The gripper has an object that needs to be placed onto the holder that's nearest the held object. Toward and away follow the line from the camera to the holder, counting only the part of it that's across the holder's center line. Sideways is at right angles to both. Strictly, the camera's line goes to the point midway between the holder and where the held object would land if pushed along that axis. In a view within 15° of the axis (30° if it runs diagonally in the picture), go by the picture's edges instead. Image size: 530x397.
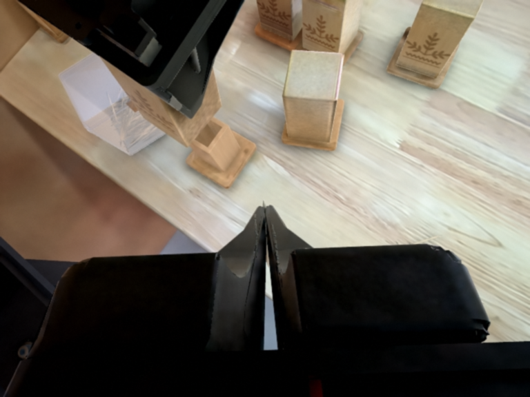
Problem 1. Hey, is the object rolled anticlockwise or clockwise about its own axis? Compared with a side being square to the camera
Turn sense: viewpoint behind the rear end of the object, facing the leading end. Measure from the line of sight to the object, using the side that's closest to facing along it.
anticlockwise
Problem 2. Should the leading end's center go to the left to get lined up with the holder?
no
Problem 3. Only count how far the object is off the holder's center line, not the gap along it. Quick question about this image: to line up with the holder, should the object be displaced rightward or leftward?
It should be displaced rightward.
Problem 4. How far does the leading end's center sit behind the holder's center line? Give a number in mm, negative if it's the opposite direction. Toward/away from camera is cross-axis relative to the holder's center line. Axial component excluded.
-1.1
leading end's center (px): [183, 111]
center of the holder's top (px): [204, 131]
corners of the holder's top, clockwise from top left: [201, 108], [229, 125], [208, 154], [180, 136]
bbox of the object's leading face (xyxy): [142, 77, 222, 148]
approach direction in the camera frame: [0.13, 0.24, 0.96]
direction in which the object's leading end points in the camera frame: [-0.01, 0.25, 0.97]
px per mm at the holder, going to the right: 1.1
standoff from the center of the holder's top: 41.2 mm
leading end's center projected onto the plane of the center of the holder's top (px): [200, 135]
